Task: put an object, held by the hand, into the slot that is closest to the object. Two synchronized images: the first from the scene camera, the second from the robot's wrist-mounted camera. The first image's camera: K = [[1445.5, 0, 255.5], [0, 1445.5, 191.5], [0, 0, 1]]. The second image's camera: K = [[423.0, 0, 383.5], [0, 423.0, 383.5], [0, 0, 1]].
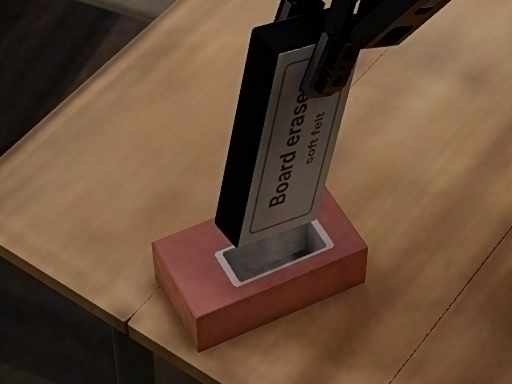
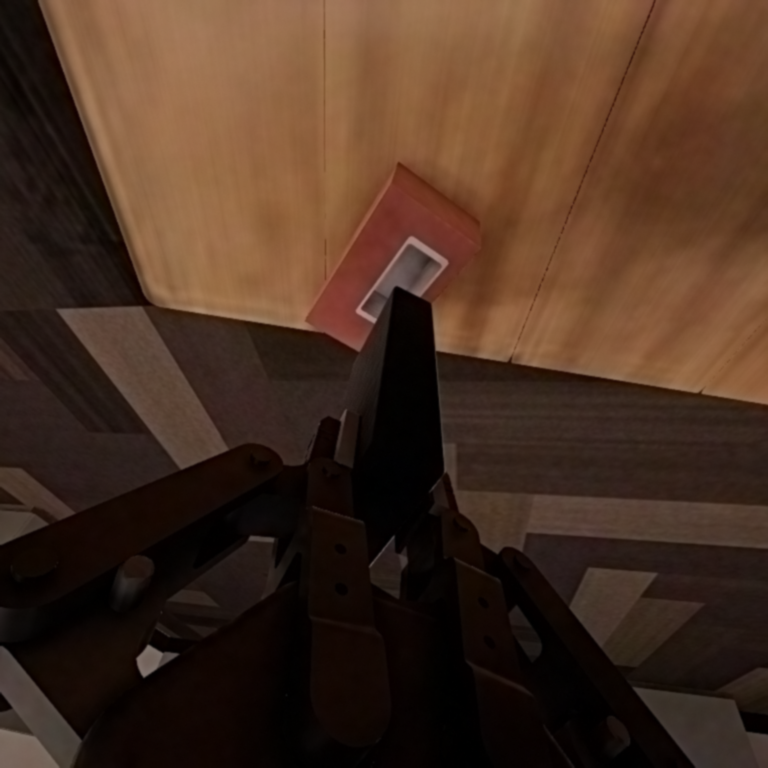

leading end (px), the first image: (265, 222)
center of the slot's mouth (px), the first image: (274, 249)
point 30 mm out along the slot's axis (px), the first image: (274, 217)
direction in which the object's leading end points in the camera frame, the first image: [-0.16, 0.74, 0.65]
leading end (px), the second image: (391, 334)
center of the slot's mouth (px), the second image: (399, 288)
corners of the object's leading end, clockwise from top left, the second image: (395, 284), (433, 303), (387, 379), (353, 363)
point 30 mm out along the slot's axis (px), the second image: (393, 316)
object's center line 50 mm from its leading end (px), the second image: (385, 378)
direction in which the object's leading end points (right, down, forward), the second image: [0.07, -0.52, 0.85]
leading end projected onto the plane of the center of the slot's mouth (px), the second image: (398, 301)
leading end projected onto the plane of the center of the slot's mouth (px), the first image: (265, 260)
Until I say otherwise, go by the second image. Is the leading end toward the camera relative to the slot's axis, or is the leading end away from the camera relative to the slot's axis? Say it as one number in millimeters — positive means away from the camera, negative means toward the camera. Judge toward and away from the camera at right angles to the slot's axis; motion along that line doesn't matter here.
9.2
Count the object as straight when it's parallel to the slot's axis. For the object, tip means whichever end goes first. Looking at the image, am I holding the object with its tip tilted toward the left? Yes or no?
Yes
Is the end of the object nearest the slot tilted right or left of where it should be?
left
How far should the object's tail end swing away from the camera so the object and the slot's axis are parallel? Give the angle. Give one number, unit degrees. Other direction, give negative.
13.3
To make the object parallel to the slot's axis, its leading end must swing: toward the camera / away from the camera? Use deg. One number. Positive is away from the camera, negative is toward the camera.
-13.3
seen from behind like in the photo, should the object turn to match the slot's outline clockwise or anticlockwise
clockwise
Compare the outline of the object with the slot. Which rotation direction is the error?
Counterclockwise
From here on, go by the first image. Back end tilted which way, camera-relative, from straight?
Away from the camera.
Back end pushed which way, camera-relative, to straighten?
Toward the camera.
